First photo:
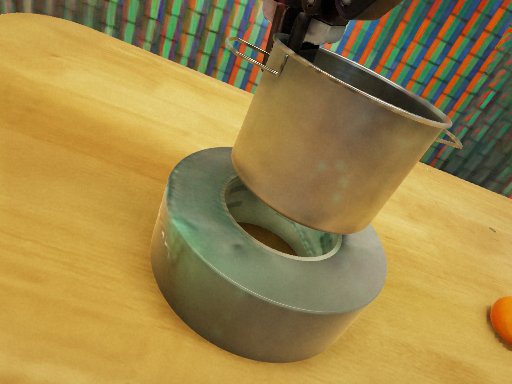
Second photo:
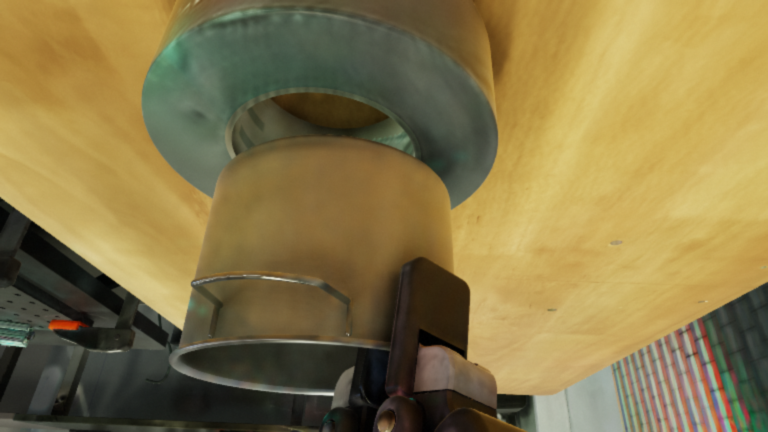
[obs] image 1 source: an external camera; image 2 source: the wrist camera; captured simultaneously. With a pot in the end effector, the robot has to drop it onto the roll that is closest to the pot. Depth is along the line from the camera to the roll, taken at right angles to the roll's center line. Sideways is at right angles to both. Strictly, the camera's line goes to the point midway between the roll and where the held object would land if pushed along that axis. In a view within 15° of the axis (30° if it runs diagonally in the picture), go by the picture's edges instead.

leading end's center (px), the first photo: [300, 183]
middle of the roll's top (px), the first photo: [282, 210]
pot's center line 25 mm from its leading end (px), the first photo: [320, 148]
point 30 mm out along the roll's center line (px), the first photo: [304, 170]
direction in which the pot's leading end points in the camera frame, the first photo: [-0.38, 0.78, 0.50]
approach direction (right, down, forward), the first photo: [-0.36, 0.77, 0.53]
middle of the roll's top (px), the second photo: [324, 157]
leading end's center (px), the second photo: [335, 199]
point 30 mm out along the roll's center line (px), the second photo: [316, 220]
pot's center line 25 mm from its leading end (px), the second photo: [331, 256]
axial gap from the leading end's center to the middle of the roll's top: 18 mm
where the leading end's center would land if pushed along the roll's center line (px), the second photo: [339, 162]
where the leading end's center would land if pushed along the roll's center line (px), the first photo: [288, 206]

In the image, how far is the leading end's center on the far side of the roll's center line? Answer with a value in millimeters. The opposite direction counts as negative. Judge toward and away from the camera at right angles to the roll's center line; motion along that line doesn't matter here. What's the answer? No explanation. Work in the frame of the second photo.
2

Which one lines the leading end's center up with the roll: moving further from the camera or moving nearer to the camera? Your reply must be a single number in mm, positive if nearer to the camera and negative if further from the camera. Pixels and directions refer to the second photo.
2

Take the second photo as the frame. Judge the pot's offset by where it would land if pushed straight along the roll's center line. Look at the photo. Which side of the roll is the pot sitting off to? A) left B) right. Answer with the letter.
B

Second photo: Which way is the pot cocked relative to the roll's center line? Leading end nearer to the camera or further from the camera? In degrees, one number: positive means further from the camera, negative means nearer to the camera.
-1

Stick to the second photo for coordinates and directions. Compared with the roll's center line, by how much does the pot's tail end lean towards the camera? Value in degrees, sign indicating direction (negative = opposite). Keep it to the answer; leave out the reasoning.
-1

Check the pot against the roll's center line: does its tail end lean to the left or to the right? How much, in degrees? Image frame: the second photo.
2° right
